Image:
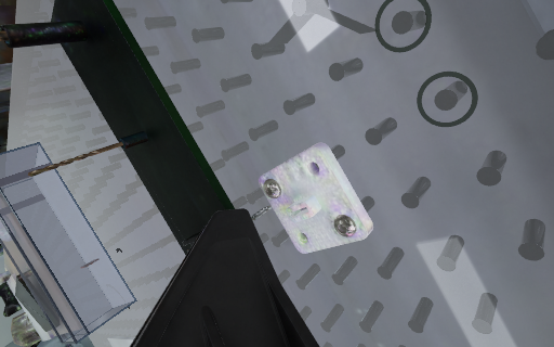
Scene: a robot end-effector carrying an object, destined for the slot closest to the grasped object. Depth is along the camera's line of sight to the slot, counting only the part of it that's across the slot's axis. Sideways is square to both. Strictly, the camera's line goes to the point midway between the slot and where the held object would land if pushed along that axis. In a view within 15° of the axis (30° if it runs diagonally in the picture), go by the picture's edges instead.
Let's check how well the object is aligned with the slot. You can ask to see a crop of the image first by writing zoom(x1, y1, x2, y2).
zoom(240, 140, 350, 250)
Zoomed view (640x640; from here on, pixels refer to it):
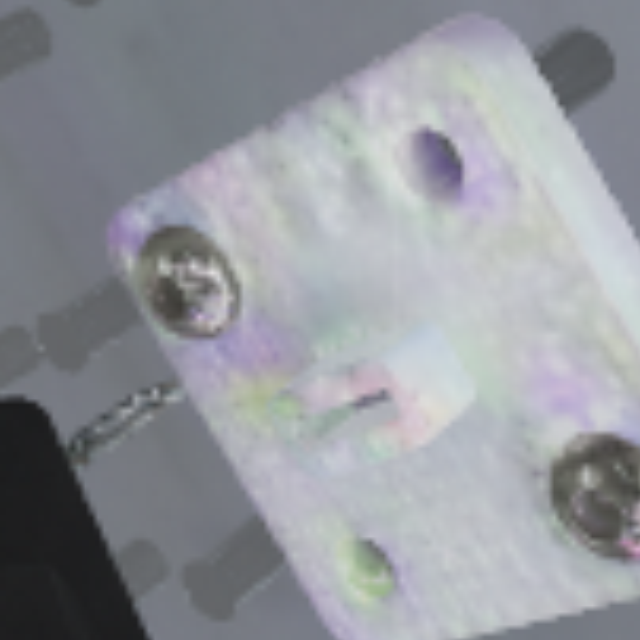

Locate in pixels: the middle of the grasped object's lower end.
[171, 385]

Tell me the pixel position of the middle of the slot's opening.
[343, 421]

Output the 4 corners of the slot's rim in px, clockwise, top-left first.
[289, 424], [384, 387], [402, 417], [305, 452]

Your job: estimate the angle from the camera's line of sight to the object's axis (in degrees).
50°

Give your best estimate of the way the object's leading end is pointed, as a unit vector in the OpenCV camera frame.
[0.61, -0.37, 0.70]

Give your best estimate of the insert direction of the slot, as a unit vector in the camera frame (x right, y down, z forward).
[0.61, -0.38, 0.70]

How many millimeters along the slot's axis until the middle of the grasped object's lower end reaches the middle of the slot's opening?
8.9 mm

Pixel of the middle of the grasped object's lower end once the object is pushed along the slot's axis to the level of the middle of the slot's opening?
[253, 327]

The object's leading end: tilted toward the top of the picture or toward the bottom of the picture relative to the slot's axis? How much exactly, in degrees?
0°

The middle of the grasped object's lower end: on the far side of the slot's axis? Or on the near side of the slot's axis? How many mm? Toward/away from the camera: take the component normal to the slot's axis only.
Far side, 1.6 mm
